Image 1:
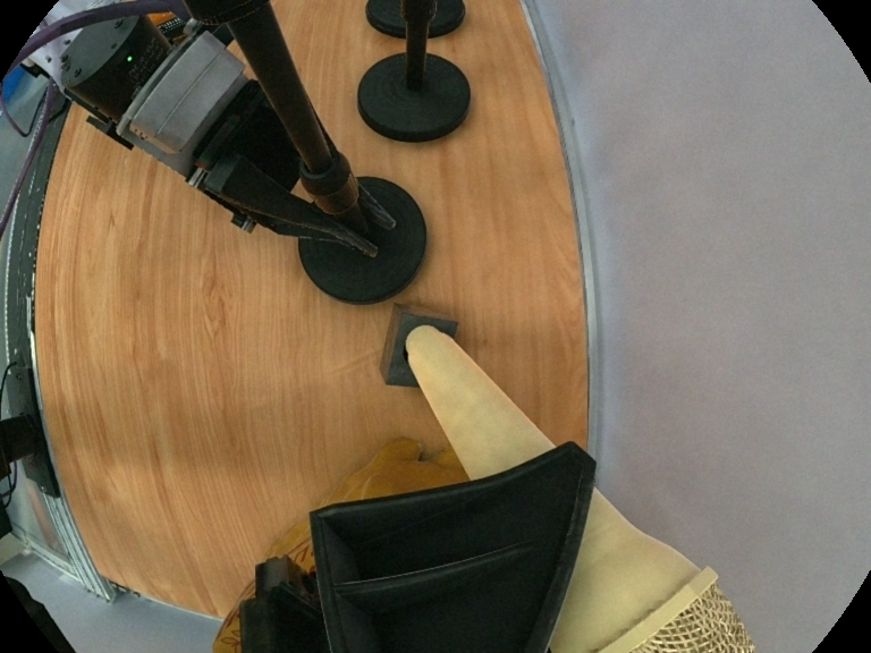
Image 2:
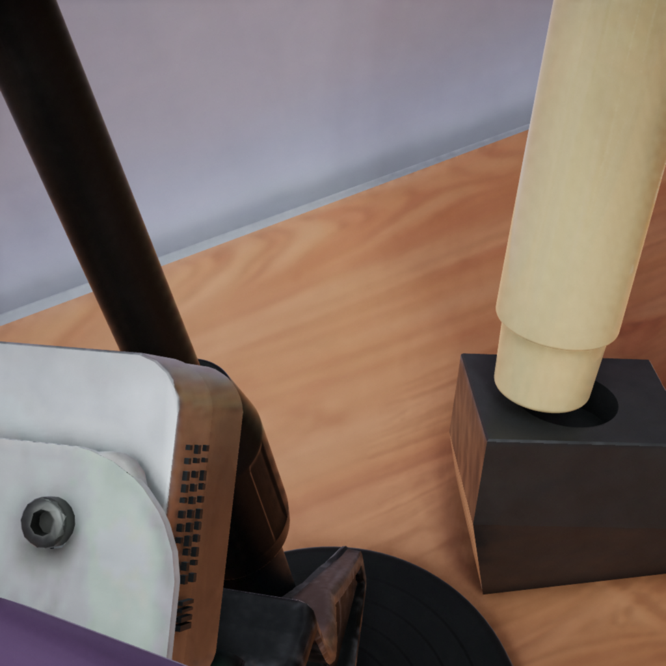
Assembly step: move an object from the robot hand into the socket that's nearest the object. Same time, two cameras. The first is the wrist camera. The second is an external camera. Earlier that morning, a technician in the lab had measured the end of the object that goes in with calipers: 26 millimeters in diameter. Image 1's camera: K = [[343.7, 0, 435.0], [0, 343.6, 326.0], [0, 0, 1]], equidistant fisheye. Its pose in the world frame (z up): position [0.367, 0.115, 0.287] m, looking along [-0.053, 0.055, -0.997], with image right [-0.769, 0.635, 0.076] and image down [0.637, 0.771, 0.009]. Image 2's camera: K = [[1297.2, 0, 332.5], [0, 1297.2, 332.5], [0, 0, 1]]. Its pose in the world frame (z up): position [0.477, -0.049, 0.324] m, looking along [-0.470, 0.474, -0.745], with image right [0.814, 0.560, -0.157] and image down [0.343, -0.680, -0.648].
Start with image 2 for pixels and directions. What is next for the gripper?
Move the object 6.7 mm right and 4.7 mm farther from the camera. Then guide it straight in.
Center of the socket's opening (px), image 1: x=422, y=350
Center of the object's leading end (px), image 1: x=423, y=342
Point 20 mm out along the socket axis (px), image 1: x=431, y=362
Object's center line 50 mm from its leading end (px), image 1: x=448, y=377
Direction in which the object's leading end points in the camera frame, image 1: [-0.31, -0.35, 0.89]
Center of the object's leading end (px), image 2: x=541, y=388
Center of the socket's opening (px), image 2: x=565, y=398
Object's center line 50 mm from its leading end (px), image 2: x=581, y=214
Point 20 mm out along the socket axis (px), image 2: x=578, y=332
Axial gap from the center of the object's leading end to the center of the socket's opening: 4.3 mm
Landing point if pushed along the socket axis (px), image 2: x=538, y=402
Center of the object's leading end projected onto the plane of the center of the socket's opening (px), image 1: x=421, y=340
